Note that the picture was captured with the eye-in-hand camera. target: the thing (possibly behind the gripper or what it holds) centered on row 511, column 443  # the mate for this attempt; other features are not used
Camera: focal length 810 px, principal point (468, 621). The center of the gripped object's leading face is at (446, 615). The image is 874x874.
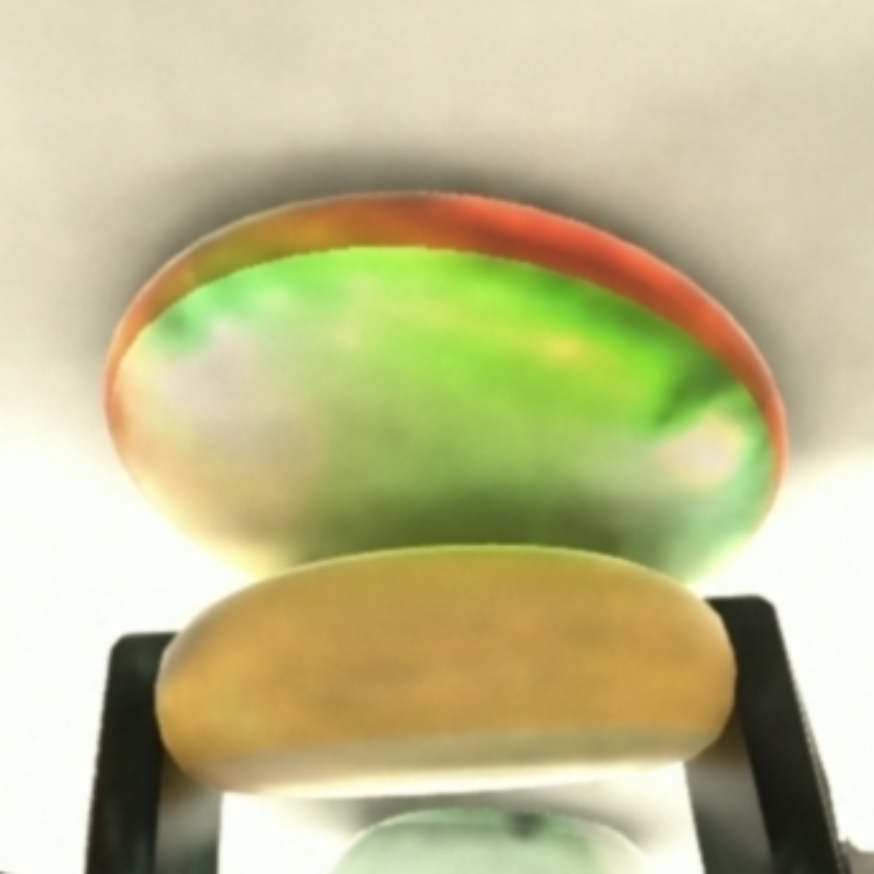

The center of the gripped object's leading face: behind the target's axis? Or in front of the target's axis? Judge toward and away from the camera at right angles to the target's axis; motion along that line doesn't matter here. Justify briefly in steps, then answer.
Leading end at (446, 615), target at (443, 511)
Gap along the axis ≈ 10.0 mm
Pushed straight on, it lands at (452, 541)
Its miss has a component of 29.2 px away from the viewer
Scale that way ≈ 4.58 px/mm
Offset = 29.2 / 4.58 = 6.4 mm
Final answer: Behind
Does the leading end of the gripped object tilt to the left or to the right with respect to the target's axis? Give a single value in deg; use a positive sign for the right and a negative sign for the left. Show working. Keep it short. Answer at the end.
Leading end at (446, 615)
10 mm back along its center line: (452, 701)
If it were straight, that would be at (439, 696)
The difference has a component of 13.3 px to the right
At about 8.98 px/mm, that's 13.3 / 8.98 = 1.5 mm
Its back end leans asin(1.5 / 10) = 9° that way, so its leading end points to the left
Final answer: -9
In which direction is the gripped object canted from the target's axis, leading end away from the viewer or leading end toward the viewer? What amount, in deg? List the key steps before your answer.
If it were straight, the gripped object would be seen about 64° from end-on
It's seen about 76° from end-on
Its back end leans 76 - 64 = 12° away from the viewer, so its leading end points toward the viewer
Final answer: Toward, 12°
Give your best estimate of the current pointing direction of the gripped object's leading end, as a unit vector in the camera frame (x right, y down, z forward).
[-0.07, -0.97, 0.23]
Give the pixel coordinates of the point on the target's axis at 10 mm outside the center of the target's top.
(435, 588)
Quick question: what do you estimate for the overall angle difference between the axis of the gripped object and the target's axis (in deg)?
14°
